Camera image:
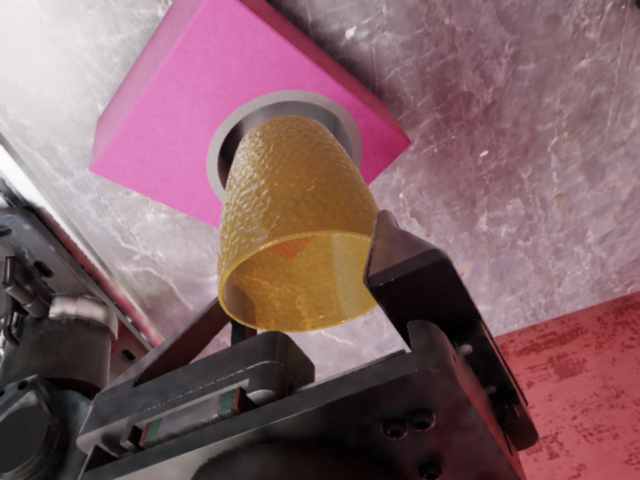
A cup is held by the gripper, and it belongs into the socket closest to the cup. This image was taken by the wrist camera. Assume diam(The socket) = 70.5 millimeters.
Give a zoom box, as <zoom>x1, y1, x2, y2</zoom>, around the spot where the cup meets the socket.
<zoom>150, 30, 500, 380</zoom>
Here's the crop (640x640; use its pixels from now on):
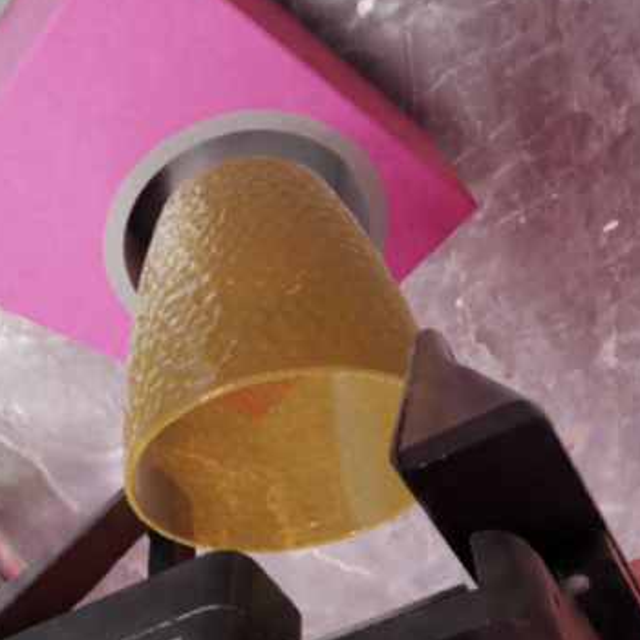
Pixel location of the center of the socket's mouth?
(250, 245)
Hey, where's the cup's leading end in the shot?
(250, 228)
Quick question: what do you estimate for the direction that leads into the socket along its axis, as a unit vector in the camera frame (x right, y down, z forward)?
[-0.24, -0.68, 0.69]
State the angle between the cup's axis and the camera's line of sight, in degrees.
42
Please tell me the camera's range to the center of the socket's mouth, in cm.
24.6 cm
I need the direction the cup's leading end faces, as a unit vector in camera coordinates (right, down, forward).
[-0.16, -0.78, 0.60]
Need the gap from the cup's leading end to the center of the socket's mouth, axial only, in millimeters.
3.6
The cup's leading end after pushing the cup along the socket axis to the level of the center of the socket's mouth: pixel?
(247, 221)
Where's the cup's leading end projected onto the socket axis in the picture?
(253, 252)
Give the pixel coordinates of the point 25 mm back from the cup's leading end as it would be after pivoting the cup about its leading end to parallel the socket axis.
(269, 283)
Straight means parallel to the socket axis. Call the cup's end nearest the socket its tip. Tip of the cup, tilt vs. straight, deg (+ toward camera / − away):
6°
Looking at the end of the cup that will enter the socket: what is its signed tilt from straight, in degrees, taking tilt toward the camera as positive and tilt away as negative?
6°
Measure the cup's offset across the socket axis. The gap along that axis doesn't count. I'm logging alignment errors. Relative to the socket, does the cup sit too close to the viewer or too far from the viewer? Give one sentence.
It sits too close to the viewer.
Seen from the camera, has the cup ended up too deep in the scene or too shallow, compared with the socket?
Too shallow
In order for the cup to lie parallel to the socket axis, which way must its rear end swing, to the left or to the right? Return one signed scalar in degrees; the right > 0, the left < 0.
6
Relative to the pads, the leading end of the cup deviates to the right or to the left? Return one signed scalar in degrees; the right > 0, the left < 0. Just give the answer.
0
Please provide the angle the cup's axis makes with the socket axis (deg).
9
